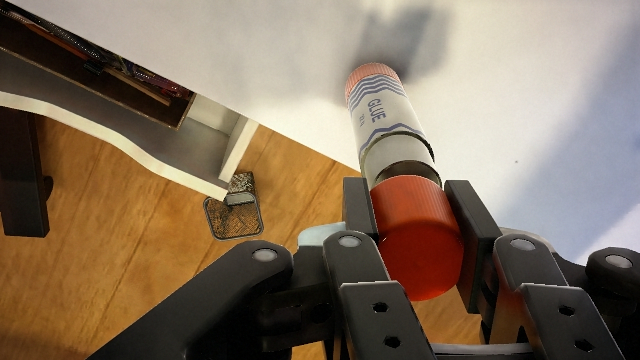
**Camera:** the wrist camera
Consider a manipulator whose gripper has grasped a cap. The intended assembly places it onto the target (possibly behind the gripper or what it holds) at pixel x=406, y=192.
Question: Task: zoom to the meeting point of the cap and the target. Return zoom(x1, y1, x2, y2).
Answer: zoom(330, 120, 500, 290)
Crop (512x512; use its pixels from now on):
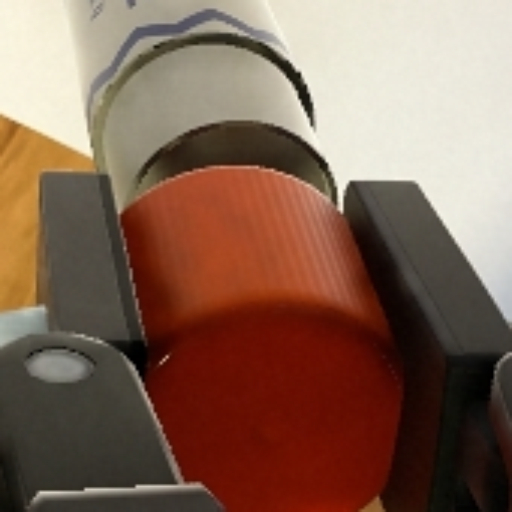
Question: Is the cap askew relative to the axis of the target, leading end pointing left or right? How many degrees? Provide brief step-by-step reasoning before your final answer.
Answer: Leading end at [223, 285]
20 mm back along its center line: [256, 404]
If it were straight, that would be at [260, 406]
The difference has a component of 3.1 px left
At about 11.37 px/mm, that's 3.1 / 11.37 = 0.3 mm
Its tail end leans asin(0.3 / 20) = 1° that way, so its leading end points right
So: right, 1°
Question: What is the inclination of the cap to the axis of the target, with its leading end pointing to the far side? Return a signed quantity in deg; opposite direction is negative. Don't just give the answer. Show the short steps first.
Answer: If it were straight, the cap would be seen about 34° from end-on
It's seen about 33° from end-on
Its tail end leans 34 - 33 = 1° to the near side, so its leading end points to the far side
So: 1
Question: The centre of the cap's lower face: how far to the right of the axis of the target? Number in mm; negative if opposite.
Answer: -2.7
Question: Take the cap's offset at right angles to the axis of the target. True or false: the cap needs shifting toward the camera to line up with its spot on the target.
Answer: False
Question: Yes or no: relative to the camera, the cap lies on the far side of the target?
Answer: No
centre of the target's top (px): [230, 217]
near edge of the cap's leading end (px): [187, 170]
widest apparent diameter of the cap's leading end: 276 px
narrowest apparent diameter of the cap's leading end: 230 px
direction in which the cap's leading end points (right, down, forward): [-0.01, -0.47, 0.88]
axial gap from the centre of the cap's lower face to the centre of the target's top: 16.2 mm
